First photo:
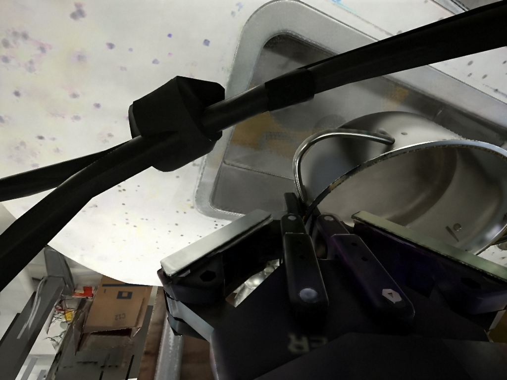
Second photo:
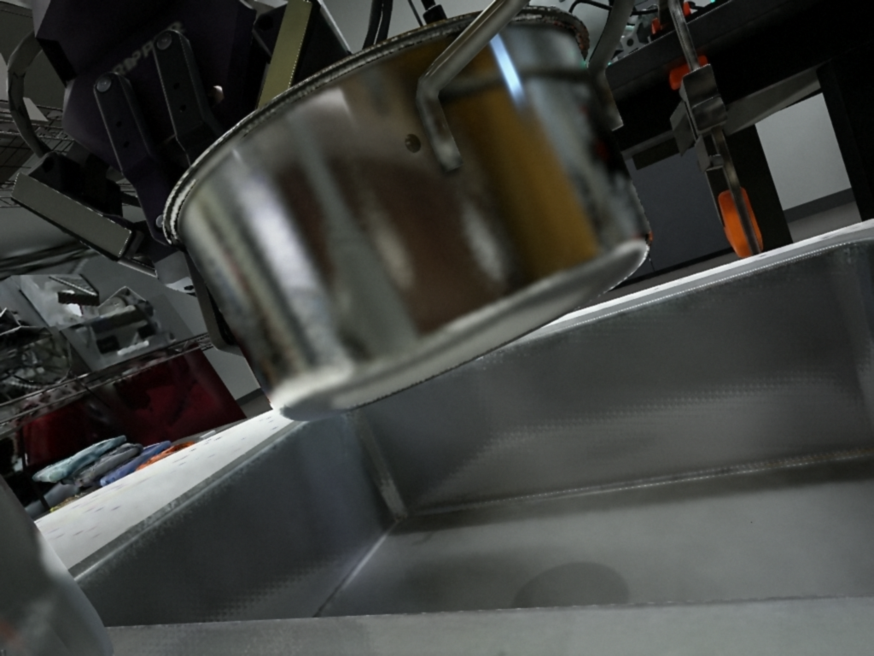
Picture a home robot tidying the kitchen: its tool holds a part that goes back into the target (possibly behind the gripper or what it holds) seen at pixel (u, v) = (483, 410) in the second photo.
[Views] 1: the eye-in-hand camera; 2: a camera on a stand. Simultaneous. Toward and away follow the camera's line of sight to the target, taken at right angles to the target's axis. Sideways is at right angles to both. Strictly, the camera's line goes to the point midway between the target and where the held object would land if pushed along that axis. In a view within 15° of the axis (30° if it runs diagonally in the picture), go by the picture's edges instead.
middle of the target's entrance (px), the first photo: x=349, y=174
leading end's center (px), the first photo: x=363, y=177
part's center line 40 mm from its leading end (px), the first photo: x=385, y=211
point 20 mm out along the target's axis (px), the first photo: x=358, y=189
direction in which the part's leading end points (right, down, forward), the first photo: [-0.01, -0.62, 0.78]
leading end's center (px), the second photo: x=469, y=346
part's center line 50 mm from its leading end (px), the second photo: x=399, y=195
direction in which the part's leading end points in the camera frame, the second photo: [0.42, 0.91, 0.01]
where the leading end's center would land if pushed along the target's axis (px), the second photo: x=490, y=397
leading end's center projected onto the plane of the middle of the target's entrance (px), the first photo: x=355, y=165
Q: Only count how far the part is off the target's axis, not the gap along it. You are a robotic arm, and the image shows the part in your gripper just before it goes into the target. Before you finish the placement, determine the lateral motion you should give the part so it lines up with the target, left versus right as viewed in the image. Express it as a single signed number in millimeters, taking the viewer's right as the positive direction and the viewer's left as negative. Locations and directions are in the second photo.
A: -3.3 mm
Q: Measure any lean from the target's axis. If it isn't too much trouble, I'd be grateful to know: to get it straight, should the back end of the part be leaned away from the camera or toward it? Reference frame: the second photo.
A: Toward
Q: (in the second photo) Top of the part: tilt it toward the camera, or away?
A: Toward
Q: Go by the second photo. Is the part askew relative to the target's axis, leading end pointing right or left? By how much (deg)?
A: right, 3°
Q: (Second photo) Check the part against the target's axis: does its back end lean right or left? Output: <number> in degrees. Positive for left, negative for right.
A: +3
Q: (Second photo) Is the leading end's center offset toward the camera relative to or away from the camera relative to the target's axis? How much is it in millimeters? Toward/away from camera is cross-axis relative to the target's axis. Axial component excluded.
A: away, 10.3 mm
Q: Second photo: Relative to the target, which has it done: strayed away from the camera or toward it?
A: away
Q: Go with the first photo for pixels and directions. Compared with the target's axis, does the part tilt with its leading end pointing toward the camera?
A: no
